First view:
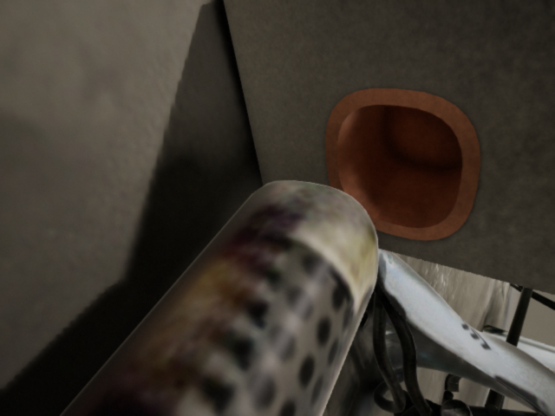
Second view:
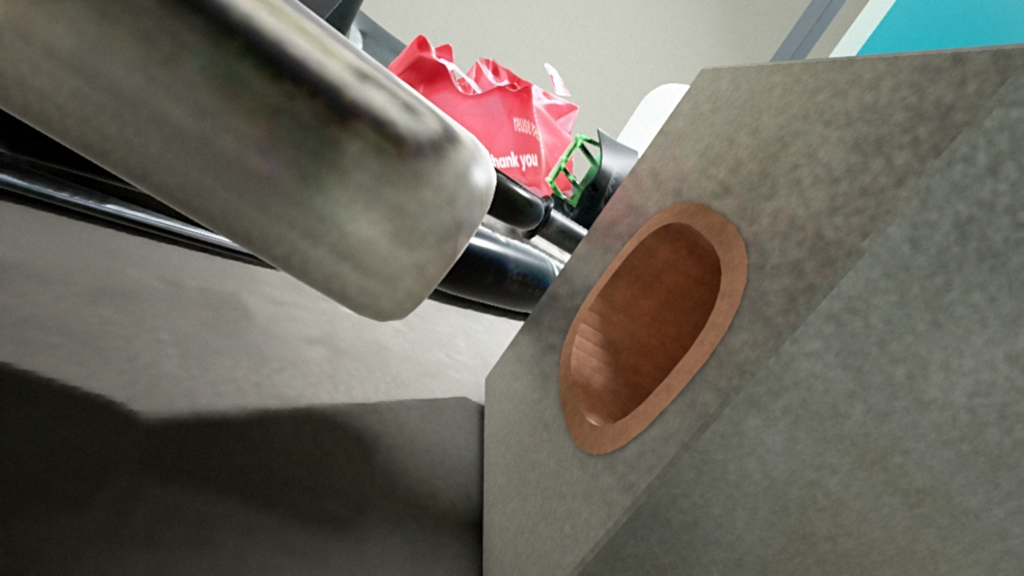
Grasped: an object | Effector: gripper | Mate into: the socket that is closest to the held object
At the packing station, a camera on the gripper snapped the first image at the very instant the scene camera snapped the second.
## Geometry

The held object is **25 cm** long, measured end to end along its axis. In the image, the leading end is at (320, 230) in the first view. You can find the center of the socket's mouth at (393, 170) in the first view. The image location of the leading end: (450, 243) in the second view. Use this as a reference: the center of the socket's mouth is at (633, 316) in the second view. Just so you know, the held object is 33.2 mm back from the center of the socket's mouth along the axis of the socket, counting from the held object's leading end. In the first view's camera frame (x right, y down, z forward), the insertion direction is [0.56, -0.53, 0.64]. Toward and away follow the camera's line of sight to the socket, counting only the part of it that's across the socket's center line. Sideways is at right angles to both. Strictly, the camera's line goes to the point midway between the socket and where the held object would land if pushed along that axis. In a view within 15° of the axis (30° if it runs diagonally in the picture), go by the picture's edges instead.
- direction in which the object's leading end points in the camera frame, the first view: [0.47, -0.60, 0.65]
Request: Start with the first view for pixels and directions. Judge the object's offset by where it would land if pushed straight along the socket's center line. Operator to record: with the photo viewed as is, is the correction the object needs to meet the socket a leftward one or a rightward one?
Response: Rightward
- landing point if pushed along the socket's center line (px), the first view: (375, 165)
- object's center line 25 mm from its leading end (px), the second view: (309, 148)
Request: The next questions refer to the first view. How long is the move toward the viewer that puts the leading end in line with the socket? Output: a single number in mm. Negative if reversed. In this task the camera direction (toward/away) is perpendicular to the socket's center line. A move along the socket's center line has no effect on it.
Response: 2.5
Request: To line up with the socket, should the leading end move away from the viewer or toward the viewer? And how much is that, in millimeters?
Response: 2.5 mm toward
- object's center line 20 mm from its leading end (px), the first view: (280, 293)
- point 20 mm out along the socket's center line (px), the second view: (536, 258)
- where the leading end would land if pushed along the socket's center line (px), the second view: (614, 338)
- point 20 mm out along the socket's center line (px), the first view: (364, 207)
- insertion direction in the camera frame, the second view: [0.84, 0.48, 0.23]
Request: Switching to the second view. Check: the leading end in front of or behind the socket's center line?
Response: behind
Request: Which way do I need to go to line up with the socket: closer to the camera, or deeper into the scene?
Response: Closer to the camera.
